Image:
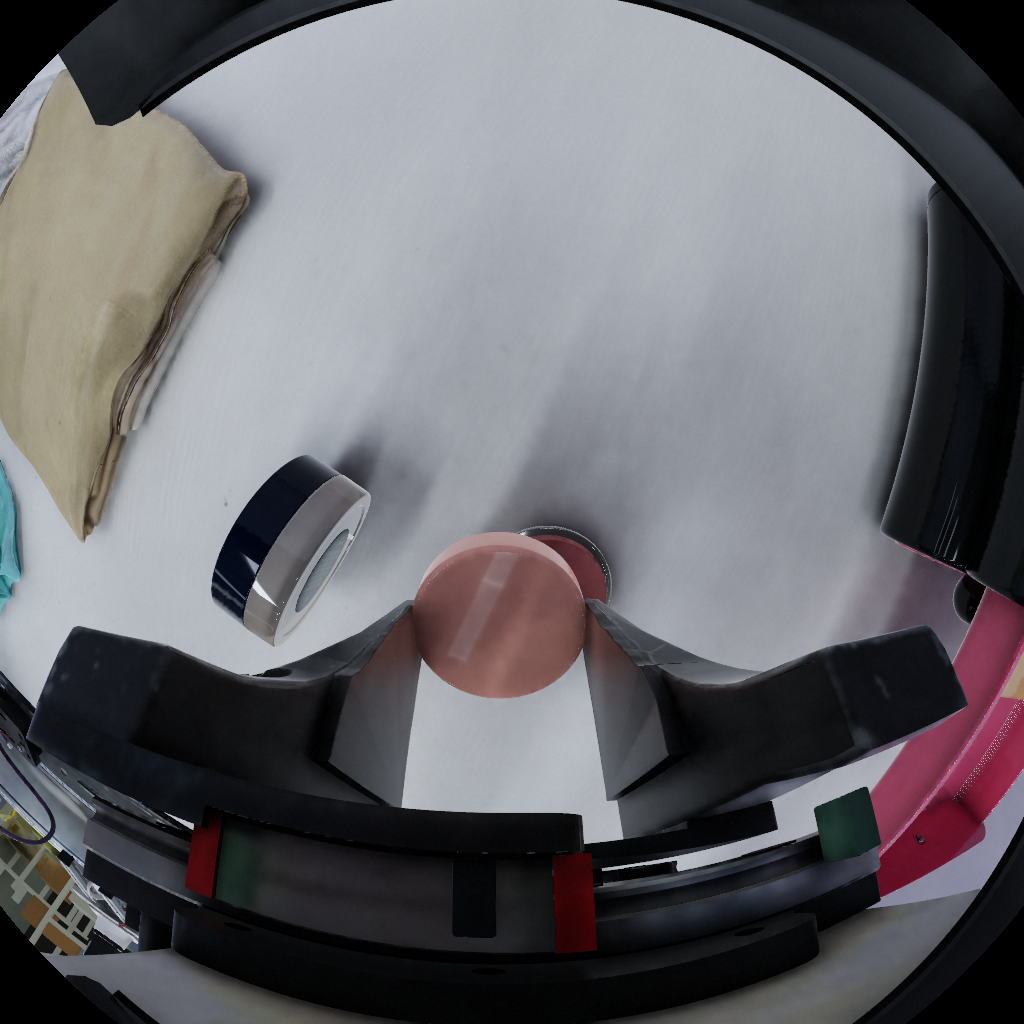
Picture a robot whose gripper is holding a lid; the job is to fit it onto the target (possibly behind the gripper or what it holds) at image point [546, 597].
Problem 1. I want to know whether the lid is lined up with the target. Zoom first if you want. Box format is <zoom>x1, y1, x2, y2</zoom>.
<zoom>220, 410, 610, 800</zoom>
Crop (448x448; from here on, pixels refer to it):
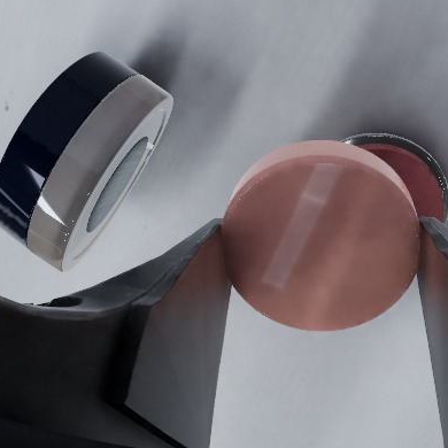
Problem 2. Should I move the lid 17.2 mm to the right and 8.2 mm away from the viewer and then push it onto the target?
Yes. It's already straight, so go ahead.
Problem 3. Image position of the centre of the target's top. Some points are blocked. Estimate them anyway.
(375, 215)
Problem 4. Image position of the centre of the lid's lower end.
(321, 230)
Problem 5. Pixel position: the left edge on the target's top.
(303, 220)
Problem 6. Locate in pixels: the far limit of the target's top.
(377, 275)
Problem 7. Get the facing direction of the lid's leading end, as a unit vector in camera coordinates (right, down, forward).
[-0.01, -0.25, 0.97]
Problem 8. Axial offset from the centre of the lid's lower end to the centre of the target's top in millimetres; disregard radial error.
24.3 mm
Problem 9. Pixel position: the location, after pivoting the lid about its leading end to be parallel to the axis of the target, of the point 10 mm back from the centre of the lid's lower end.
(320, 247)
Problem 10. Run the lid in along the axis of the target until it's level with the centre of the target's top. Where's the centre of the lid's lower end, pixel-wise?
(322, 197)
